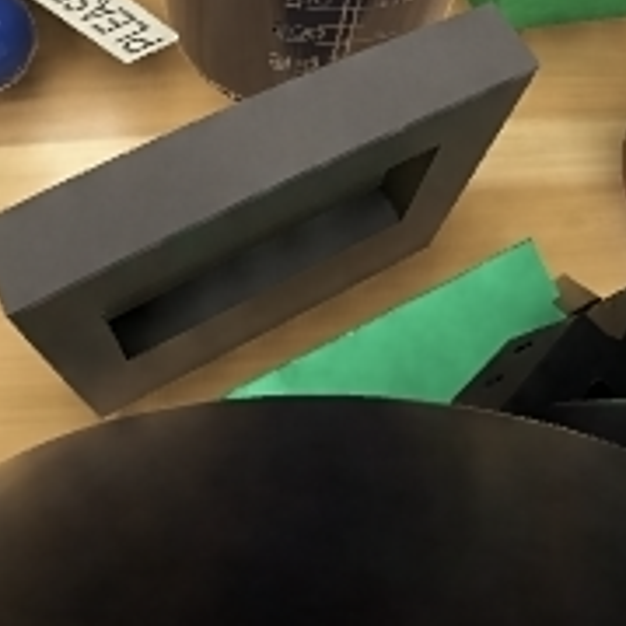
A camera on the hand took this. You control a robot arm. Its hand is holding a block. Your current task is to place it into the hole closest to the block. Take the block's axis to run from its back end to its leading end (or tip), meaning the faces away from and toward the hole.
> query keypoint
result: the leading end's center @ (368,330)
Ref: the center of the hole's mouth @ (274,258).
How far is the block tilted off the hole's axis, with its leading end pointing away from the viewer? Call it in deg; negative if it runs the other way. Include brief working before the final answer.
If it were straight, the block would be seen about 81° from end-on
It's seen about 85° from end-on
Its back end leans 85 - 81 = 4° away from the viewer, so its leading end points toward the viewer
Answer: -4
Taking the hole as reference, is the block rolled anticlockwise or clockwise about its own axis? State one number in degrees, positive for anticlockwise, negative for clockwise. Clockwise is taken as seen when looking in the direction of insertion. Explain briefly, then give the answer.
Across its leading end, its midline runs from (217,405) to (529,247)
Matched to the hole, that would run from (203,405) to (514,261)
So it's rolled about 25° anticlockwise
Answer: 25
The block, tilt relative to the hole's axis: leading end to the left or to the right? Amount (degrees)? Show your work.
Leading end at (368,330)
10 mm back along its center line: (390,374)
If it were straight, that would be at (394,371)
The difference has a component of 4.5 px to the left
At about 4.94 px/mm, that's 4.5 / 4.94 = 0.9 mm
Its back end leans asin(0.9 / 10) = 5° that way, so its leading end points to the right
Answer: 5 degrees right
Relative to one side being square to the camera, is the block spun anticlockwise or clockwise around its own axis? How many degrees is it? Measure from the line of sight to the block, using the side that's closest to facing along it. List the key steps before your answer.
Across its leading end, its midline runs from (217,405) to (529,247)
Square to the camera, that would run from (209,407) to (526,251)
So it's rolled about 9° anticlockwise
Answer: 9 degrees anticlockwise
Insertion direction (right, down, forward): [-0.53, -0.82, 0.23]
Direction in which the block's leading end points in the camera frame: [-0.45, -0.88, 0.17]
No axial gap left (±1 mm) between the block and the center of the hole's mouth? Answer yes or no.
No
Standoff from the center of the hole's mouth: 25.7 mm
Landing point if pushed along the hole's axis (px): (305,227)
